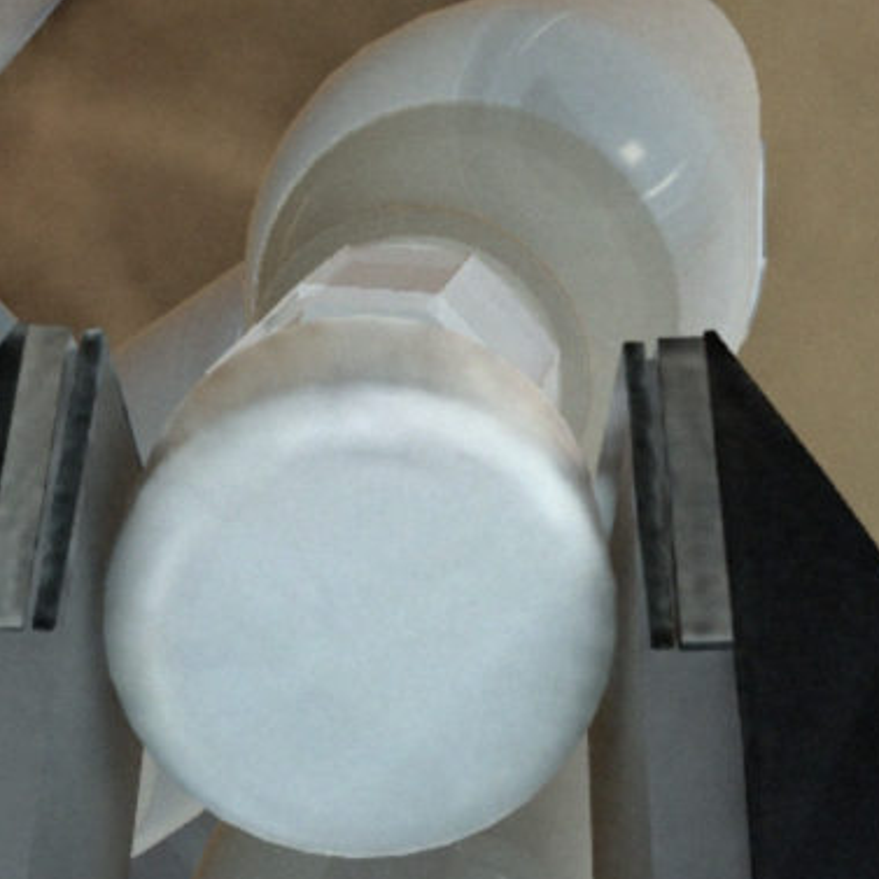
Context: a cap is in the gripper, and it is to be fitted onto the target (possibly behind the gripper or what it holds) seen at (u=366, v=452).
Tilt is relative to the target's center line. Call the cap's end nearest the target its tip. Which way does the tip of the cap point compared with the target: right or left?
Left

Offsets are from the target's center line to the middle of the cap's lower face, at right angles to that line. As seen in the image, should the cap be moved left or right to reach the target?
Left

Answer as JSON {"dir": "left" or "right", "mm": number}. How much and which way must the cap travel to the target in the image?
{"dir": "left", "mm": 2.1}

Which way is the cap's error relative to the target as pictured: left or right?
Right

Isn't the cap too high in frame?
No
